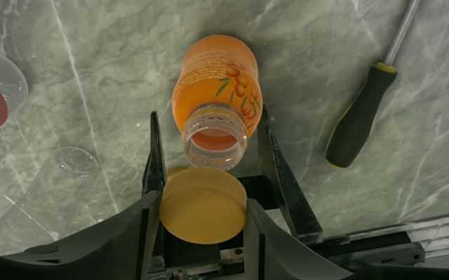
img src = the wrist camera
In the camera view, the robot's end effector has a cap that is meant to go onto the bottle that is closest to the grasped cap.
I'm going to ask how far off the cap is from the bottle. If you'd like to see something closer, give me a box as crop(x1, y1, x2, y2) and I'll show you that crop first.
crop(130, 60, 310, 240)
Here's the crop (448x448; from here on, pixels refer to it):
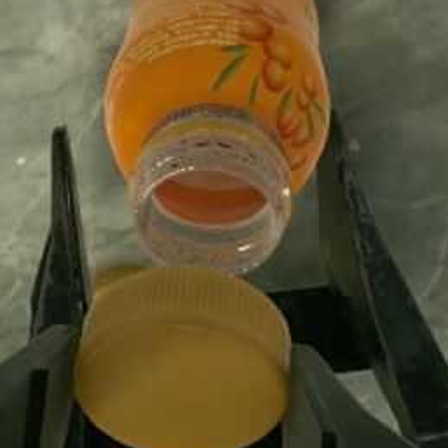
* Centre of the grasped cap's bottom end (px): [186, 343]
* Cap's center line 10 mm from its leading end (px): [182, 383]
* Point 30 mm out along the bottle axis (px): [200, 320]
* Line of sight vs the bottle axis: 39 deg
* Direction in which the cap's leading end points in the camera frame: [0.04, -0.59, 0.81]
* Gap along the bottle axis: 34.5 mm
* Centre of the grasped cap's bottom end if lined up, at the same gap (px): [199, 337]
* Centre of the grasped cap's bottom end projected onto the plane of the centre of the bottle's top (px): [197, 231]
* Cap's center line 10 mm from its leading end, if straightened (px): [182, 383]
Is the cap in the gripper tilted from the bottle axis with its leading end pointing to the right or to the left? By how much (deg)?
Right, 1 deg
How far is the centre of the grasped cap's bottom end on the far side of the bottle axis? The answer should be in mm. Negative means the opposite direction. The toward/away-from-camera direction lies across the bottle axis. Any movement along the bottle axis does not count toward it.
1.8
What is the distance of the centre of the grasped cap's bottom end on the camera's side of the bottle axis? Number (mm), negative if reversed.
-1.8
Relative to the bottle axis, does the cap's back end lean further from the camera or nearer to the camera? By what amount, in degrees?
Nearer, 1 deg
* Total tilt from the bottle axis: 1 deg
